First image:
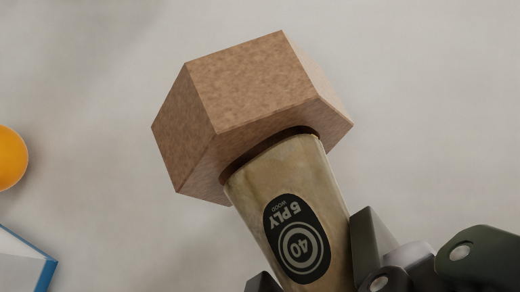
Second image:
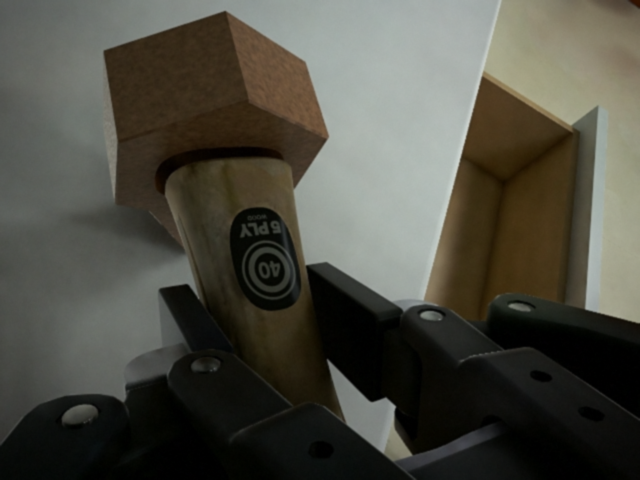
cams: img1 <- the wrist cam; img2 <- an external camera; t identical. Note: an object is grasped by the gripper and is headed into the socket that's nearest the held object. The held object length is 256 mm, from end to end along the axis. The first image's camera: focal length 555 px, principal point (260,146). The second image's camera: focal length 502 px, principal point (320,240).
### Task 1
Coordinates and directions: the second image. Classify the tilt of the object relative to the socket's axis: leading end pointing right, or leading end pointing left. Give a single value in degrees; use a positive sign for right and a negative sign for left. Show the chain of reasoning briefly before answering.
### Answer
Leading end at (229,176)
50 mm back along its center line: (268,357)
If it were straight, that would be at (271,356)
The difference has a component of 3.2 px left
At about 4.17 px/mm, that's 3.2 / 4.17 = 0.8 mm
Its tail end leans asin(0.8 / 50) = 1° that way, so its leading end points right
Answer: 1
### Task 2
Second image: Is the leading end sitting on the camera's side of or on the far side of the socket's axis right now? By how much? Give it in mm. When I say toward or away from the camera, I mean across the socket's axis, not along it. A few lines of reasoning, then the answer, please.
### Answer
The second image: leading end at (229,176), socket at (221,172)
The first image: leading end at (270,162), socket at (268,158)
Let g be the gap along the axis, d the offset away from the second image's camera, and s the offset to the right in the second image
s ≈ 1.8 mm
In the second image it looks 1.4 mm out along the axis: 0.88 g + 0.48 d = 1.4
In the first image it looks 0.0 mm across the axis (right is positive): 0.6 d + 0.8 s = 0.0
Solving: g = 2.9 mm, d = -2.4 mm
Answer: 2.4 mm to the camera's side
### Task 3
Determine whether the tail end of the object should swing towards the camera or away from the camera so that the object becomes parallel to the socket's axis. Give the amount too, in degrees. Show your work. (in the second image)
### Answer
Leading end at (229,176)
50 mm back along its center line: (268,357)
If it were straight, that would be at (271,356)
The difference has a component of 0.6 px away from the camera
At about 0.54 px/mm, that's 0.6 / 0.54 = 1.1 mm
Its tail end leans asin(1.1 / 50) = 1° that way, so its leading end points towards the camera
Answer: 1° towards
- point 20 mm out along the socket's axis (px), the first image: (294,211)
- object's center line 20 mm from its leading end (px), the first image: (297,217)
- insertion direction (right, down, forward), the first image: [-0.39, -0.81, 0.44]
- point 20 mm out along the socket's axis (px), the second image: (236,237)
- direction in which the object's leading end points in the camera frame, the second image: [-0.25, -0.92, 0.30]
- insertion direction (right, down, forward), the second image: [-0.26, -0.91, 0.32]
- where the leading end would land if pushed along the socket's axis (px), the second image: (226,166)
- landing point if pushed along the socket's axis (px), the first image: (266,155)
